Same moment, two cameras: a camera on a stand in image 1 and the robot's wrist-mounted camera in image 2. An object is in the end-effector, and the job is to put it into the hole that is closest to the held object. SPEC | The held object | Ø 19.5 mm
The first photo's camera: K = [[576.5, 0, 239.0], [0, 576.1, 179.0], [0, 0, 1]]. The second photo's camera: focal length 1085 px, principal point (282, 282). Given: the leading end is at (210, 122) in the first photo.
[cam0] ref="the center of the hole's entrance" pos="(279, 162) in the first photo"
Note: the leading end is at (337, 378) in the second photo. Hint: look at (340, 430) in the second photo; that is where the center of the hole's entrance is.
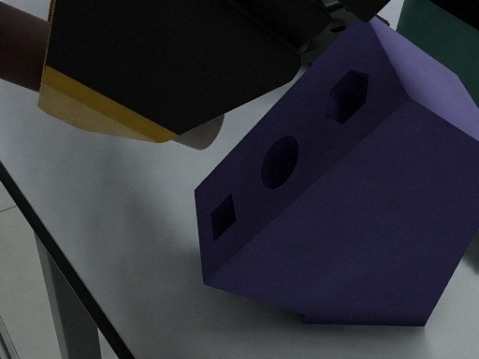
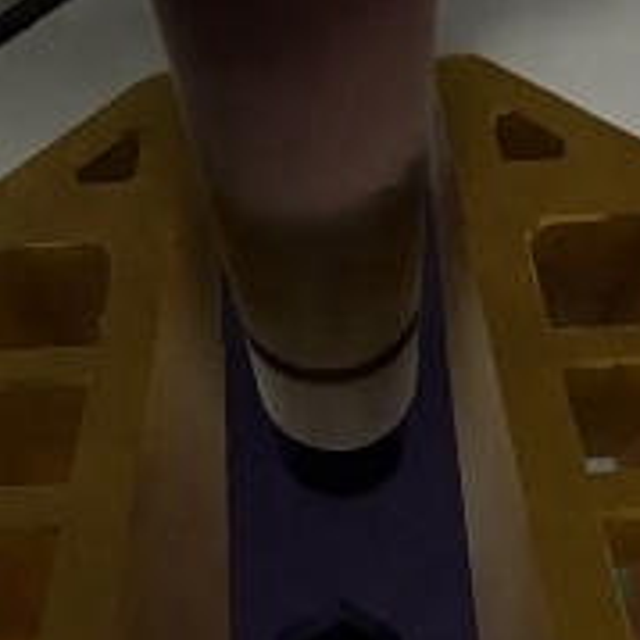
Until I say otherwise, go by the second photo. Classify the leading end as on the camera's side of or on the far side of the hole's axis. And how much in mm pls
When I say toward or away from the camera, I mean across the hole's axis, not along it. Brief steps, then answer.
The second photo: leading end at (337, 378), hole at (340, 430)
The first photo: leading end at (210, 122), hole at (279, 162)
Let g be the gap along the axis, d the offset away from the second photo's camera, and s the offset to the right in the second photo
s ≈ 0.2 mm
In the second photo it looks 6.5 mm out along the axis: 0.28 g + 0.96 d = 6.5
In the first photo it looks 25.8 mm out along the axis: 0.83 g + 0.27 d + 0.48 s = 25.8
Solving: g = 31.8 mm, d = -2.5 mm
So: 2.5 mm to the camera's side
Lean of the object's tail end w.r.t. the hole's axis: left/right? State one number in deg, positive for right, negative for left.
-1
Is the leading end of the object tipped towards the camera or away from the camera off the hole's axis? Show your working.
Leading end at (337, 378)
50 mm back along its center line: (313, 153)
If it were straight, that would be at (321, 187)
The difference has a component of 35.2 px away from the camera
At about 10.33 px/mm, that's 35.2 / 10.33 = 3.4 mm
Its tail end leans asin(3.4 / 50) = 4° that way, so its leading end points towards the camera
So: towards
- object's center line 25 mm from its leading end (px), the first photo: (141, 95)
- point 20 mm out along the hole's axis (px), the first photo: (234, 141)
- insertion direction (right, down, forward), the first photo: [0.79, 0.34, 0.51]
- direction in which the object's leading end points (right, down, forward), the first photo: [0.83, 0.29, 0.48]
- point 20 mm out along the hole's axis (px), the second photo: (336, 389)
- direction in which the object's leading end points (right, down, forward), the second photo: [0.09, 0.46, 0.88]
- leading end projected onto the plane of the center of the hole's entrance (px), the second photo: (342, 445)
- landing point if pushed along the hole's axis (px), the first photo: (283, 157)
